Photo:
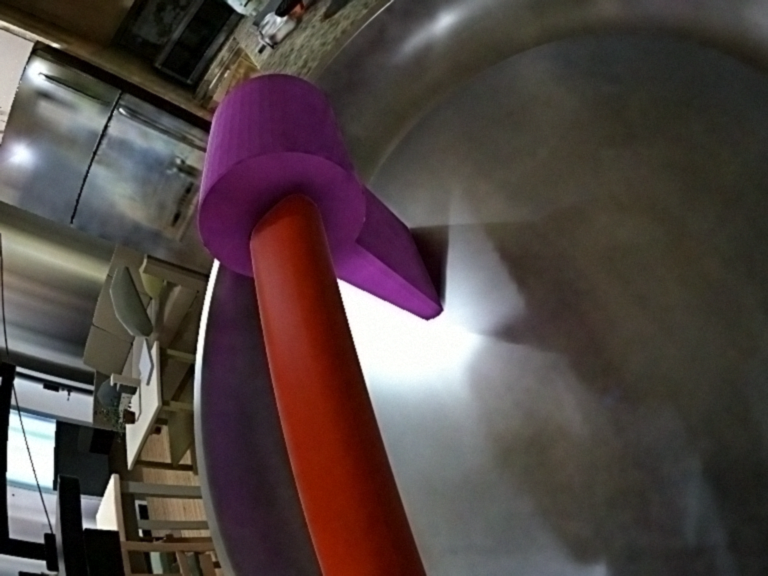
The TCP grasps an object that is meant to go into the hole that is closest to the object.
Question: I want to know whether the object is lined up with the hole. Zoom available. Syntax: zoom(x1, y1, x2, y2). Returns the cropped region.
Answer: zoom(60, 60, 430, 430)
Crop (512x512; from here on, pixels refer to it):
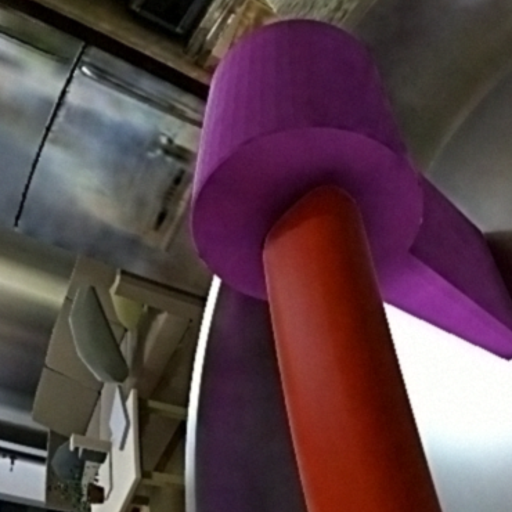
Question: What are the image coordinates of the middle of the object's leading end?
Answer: (305, 208)
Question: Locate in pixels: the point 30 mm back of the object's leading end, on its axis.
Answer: (338, 373)
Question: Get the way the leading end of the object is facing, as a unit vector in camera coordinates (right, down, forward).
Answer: [-0.30, -0.79, 0.54]
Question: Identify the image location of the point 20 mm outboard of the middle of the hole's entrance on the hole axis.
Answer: (322, 324)
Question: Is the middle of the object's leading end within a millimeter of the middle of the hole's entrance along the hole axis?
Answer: yes
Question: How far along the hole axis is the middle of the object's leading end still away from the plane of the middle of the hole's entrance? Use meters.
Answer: 0.0006 m
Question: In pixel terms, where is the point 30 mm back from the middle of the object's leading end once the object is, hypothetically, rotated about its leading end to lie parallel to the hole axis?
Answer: (329, 371)
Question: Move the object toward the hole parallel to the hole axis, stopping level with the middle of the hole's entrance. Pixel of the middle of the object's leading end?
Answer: (305, 206)
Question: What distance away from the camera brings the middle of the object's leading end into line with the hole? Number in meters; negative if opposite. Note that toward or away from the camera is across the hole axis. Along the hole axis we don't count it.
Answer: 0.0047
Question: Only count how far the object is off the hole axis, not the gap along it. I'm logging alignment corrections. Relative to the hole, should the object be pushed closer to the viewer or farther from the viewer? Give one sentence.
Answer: It should be pushed farther from the viewer.
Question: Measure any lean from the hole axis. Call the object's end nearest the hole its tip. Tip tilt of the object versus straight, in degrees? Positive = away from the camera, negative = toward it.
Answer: -2°
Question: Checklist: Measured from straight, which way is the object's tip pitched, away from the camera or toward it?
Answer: The tip is pitched 2° toward the camera.
